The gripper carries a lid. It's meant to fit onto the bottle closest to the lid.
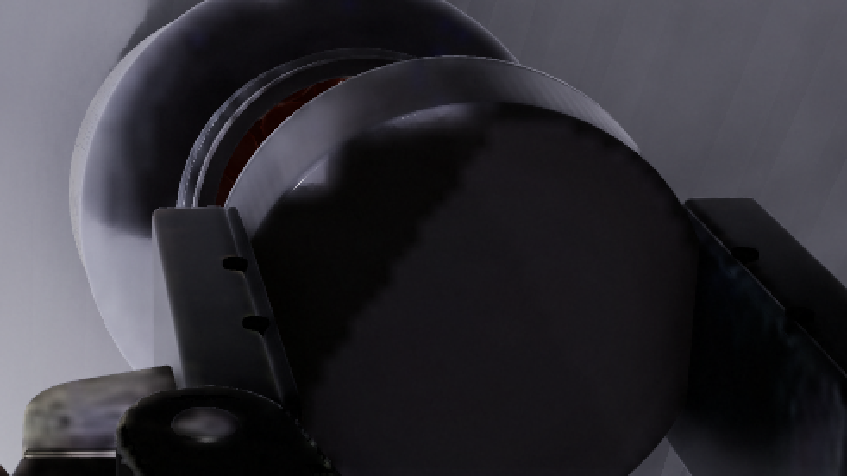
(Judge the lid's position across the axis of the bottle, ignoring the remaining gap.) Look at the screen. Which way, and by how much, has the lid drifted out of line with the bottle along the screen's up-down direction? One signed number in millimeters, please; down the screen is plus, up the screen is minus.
+2 mm
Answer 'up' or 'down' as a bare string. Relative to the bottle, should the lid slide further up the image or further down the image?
up
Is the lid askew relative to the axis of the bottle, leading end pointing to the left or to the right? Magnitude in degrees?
1 deg left
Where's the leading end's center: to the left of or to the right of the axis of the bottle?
right
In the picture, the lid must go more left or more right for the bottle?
More left
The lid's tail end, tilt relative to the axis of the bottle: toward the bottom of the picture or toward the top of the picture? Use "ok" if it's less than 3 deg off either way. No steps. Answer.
down
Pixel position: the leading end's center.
(438, 272)
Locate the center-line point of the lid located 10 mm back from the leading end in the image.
(466, 324)
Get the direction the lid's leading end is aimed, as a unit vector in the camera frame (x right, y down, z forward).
[-0.01, -0.28, 0.96]
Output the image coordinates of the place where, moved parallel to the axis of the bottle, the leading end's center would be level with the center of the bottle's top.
(383, 251)
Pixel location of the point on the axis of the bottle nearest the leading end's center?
(420, 248)
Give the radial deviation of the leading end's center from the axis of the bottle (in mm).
3
